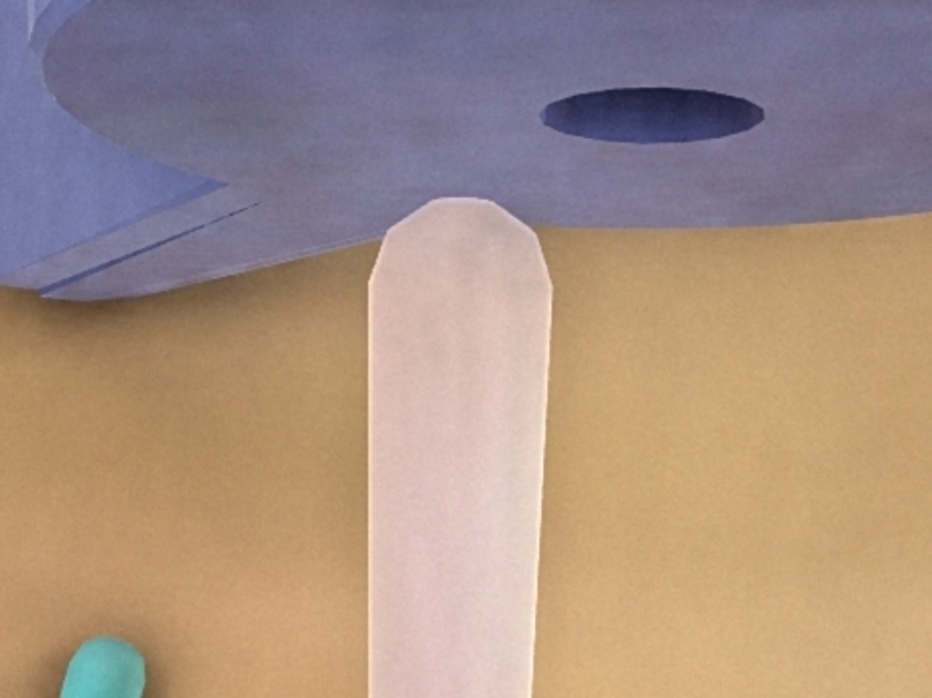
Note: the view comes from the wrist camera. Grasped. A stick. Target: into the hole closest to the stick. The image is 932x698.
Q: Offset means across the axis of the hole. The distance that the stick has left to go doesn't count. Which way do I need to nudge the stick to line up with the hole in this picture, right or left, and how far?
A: Right, 7.9 mm
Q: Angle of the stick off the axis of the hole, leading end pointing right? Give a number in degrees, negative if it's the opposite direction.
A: +1
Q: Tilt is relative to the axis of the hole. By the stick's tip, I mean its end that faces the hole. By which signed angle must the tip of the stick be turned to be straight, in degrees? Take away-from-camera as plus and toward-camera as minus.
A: +22°
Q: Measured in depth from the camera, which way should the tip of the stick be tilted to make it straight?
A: Away from the camera
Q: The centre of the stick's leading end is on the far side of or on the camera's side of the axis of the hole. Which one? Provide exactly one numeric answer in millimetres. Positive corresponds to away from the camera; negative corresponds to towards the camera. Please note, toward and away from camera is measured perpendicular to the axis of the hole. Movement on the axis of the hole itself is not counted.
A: -5.2
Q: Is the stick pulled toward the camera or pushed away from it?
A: pulled
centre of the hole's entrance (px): [651, 117]
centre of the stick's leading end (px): [462, 203]
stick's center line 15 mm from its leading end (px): [456, 545]
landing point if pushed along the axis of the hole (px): [464, 83]
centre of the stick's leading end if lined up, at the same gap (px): [647, 229]
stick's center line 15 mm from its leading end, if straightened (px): [454, 571]
